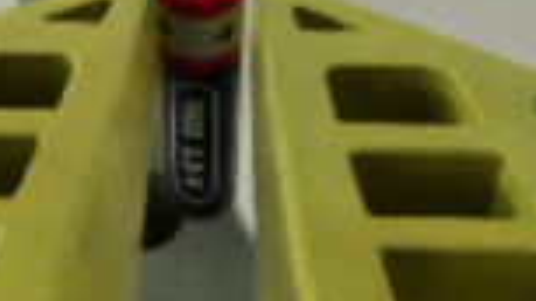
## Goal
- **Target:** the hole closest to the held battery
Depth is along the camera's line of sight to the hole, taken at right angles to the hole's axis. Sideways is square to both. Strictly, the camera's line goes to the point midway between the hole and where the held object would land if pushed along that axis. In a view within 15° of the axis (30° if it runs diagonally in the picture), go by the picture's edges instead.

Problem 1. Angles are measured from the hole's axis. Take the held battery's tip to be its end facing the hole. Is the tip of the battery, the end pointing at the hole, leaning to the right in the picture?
No
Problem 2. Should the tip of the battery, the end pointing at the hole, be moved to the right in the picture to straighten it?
Yes
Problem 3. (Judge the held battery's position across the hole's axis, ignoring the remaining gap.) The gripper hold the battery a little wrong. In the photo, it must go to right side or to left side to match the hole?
Left side
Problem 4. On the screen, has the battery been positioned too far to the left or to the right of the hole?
It has been positioned too far to the right.
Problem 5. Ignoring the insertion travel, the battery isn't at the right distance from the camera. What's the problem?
It's too close to the camera.
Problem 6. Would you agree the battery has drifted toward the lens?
Yes
